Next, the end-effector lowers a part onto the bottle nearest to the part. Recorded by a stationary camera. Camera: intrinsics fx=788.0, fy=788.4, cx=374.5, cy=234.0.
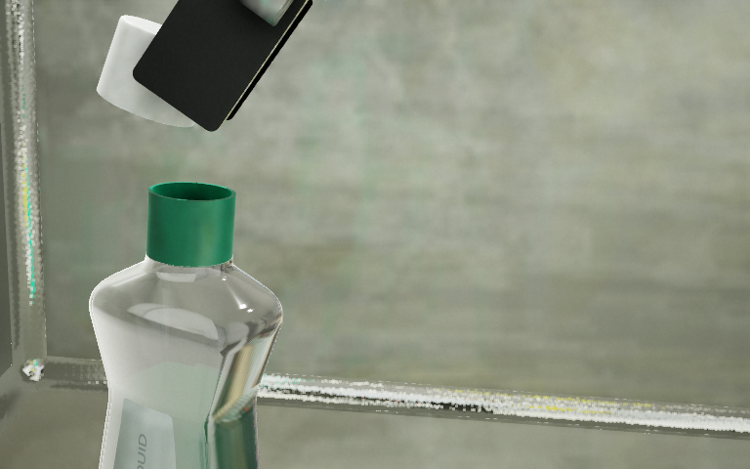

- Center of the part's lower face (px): (146, 107)
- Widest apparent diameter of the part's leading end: 104 px
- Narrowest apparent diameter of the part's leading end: 21 px
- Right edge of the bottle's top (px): (236, 193)
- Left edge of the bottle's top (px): (147, 188)
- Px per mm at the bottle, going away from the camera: 1.0
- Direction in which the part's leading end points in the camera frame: [-0.39, 0.89, 0.25]
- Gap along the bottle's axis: 17.7 mm
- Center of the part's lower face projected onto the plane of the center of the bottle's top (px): (144, 180)

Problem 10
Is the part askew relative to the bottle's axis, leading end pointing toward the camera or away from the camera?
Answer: Away

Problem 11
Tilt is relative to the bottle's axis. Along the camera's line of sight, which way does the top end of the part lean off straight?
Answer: Toward the camera

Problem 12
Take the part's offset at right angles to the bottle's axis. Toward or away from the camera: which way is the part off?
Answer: Away from the camera

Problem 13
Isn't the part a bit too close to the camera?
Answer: No

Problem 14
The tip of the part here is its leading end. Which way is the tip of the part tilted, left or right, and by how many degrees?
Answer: Left, 16 degrees

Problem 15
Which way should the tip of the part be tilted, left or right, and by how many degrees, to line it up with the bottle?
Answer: Right, 16 degrees

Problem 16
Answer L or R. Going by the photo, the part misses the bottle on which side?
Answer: L

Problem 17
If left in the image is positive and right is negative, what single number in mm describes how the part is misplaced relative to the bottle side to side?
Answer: +11.1 mm
